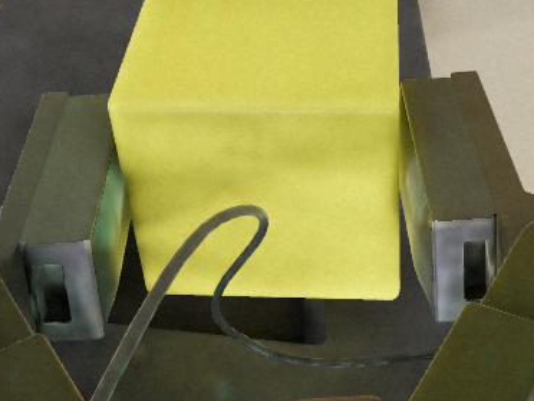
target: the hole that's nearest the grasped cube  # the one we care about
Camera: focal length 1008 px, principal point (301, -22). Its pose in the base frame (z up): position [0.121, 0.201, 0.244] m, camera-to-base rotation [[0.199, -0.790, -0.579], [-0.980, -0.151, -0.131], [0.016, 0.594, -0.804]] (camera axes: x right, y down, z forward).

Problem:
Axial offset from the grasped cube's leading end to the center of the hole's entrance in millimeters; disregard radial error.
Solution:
8 mm
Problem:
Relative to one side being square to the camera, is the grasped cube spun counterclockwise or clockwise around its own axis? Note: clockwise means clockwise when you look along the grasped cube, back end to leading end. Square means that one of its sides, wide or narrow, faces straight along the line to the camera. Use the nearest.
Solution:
clockwise
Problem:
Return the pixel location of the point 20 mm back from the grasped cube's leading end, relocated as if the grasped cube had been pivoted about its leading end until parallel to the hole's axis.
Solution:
(300, 142)
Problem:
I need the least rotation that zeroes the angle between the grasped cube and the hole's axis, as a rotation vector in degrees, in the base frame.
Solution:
[0, -3, -15]
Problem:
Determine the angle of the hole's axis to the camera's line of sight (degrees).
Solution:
40
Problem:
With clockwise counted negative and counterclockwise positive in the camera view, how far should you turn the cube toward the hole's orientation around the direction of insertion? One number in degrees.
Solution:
+5°
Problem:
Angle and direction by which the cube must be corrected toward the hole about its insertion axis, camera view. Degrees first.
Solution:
5° counterclockwise
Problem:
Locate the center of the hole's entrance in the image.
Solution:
(200, 224)
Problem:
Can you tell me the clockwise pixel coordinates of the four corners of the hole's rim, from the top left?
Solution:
(94, 120), (318, 150), (326, 346), (52, 317)
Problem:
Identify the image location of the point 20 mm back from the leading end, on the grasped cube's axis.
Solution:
(275, 137)
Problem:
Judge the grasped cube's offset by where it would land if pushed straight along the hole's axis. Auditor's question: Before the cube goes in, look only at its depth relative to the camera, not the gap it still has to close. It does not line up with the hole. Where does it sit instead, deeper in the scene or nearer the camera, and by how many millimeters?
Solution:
Deeper in the scene, 3 mm
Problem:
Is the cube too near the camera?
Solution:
No
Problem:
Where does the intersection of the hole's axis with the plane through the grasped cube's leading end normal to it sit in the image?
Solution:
(206, 199)
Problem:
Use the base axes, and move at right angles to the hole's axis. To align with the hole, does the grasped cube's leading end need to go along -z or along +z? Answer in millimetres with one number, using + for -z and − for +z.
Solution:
0
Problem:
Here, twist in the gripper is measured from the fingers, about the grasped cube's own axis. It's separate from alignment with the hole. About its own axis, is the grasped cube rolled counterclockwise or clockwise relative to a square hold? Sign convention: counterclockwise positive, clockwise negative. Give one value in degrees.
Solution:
-6
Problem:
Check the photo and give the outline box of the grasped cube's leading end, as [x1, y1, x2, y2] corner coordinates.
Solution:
[146, 129, 399, 304]
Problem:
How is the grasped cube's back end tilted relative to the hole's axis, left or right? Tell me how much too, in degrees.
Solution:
15° left
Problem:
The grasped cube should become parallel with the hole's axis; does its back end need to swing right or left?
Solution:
right
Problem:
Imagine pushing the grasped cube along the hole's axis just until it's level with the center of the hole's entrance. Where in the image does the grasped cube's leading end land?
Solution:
(275, 232)
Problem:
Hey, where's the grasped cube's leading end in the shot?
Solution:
(282, 208)
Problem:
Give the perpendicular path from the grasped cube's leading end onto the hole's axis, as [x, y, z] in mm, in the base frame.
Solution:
[0.0, 16.3, 0.3]
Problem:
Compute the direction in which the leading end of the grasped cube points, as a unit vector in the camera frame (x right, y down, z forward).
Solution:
[0.06, 0.83, 0.55]
